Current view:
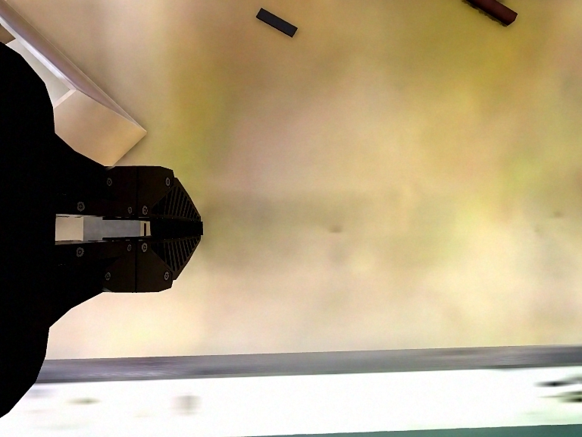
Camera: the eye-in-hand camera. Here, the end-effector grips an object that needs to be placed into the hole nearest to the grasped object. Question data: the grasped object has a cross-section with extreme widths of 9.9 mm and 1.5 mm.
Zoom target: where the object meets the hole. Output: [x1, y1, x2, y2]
[110, 180, 210, 280]
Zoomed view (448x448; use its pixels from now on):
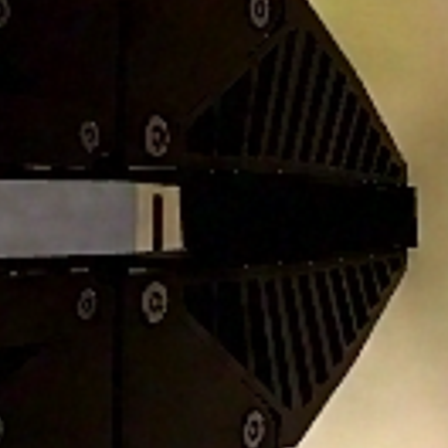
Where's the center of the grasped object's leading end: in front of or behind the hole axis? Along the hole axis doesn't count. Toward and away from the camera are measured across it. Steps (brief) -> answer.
Leading end at [181, 217], hole at [157, 233]
Gap along the axis ≈ 5.0 mm
Pushed straight in, it lands at [150, 217]
Its miss has a component of 7.2 px toward the viewer
Scale that way ≈ 3.03 px/mm
Offset = 7.2 / 3.03 = 2.4 mm
=> In front
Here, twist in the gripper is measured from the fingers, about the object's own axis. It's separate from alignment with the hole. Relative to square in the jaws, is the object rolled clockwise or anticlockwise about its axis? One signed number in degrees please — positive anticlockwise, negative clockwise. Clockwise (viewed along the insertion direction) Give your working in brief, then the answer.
Across its leading end, its midline runs from [179, 186] to [183, 247]
Square in the fingers, that would run from [182, 186] to [181, 247]
So it's rolled about 9° anticlockwise
=> 9
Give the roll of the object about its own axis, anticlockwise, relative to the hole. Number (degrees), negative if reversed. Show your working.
Across its leading end, its midline runs from [179, 186] to [183, 247]
Matched to the hole, that would run from [182, 186] to [180, 247]
So it's rolled about 11° anticlockwise
=> 11
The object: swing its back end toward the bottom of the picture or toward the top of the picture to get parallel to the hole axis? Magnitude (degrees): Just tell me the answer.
Up, 1°
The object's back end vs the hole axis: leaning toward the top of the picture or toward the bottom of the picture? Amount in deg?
Down, 1°
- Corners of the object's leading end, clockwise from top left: [177, 187], [182, 186], [185, 246], [181, 247]
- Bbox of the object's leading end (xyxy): [177, 186, 185, 247]
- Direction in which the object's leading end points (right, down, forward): [-1.00, 0.00, -0.01]
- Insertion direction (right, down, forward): [-1.00, 0.02, -0.02]
